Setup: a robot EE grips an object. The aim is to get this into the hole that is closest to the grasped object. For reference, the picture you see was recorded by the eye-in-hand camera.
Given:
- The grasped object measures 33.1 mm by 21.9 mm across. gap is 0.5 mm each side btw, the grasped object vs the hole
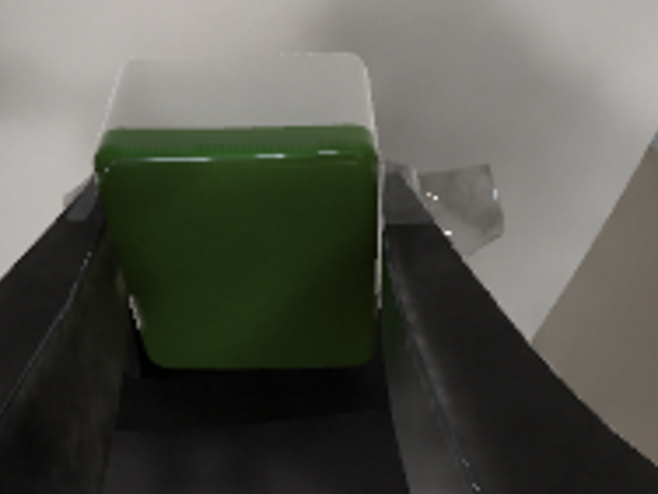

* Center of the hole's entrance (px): (227, 325)
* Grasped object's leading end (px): (262, 318)
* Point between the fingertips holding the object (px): (250, 215)
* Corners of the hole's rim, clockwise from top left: (126, 288), (319, 275), (343, 362), (122, 378)
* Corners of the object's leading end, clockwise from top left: (166, 267), (362, 264), (373, 369), (152, 372)
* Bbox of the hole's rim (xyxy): [122, 275, 343, 378]
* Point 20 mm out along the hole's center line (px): (218, 231)
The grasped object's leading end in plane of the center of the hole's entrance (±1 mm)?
No
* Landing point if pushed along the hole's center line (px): (265, 350)
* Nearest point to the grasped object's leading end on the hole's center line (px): (224, 294)
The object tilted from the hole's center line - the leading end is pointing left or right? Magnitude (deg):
Right, 2.4°
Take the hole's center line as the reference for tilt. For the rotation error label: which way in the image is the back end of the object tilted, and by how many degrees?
Left, 2.4°
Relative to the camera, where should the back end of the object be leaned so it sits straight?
Away from the camera
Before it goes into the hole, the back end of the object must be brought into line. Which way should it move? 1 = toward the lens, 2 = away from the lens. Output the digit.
2
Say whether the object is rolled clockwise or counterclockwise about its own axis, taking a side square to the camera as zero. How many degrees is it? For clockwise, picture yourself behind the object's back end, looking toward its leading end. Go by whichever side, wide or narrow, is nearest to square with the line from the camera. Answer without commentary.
Clockwise, 6.9°
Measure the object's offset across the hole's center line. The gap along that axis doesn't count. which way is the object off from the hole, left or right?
right
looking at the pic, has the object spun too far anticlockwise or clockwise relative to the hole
clockwise
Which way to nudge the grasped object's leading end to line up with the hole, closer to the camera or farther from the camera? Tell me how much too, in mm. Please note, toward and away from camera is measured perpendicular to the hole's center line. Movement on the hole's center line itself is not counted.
Farther, 6.5 mm
